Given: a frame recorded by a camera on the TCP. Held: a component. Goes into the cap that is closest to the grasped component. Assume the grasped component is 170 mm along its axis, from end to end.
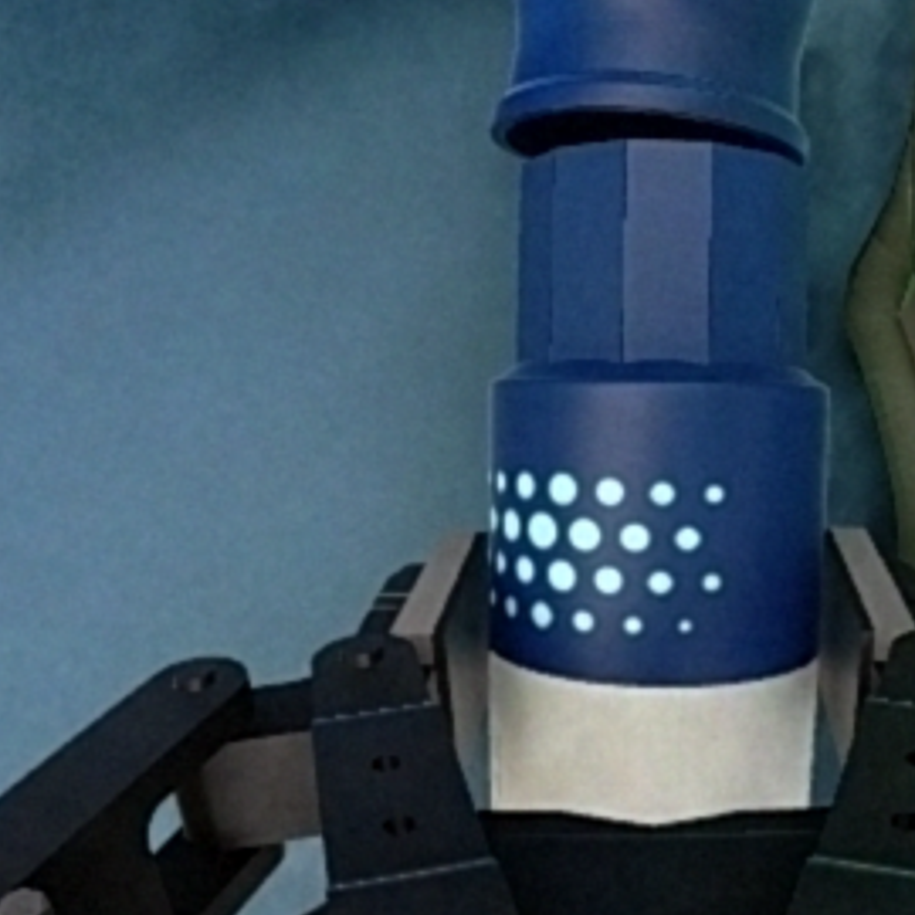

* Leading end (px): (663, 172)
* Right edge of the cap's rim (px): (790, 167)
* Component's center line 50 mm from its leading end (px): (656, 514)
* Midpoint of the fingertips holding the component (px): (654, 601)
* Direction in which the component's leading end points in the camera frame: [0.02, -0.99, -0.15]
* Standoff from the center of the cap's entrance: 4 mm
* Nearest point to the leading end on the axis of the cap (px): (645, 177)
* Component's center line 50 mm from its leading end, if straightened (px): (630, 513)
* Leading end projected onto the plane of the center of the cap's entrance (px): (666, 145)

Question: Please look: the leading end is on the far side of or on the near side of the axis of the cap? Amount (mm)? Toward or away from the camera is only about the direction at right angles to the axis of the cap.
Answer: Unclear from this view: probably between 9 mm to the near side and 1 mm to the far side. I'd look again from closer, or from another side.
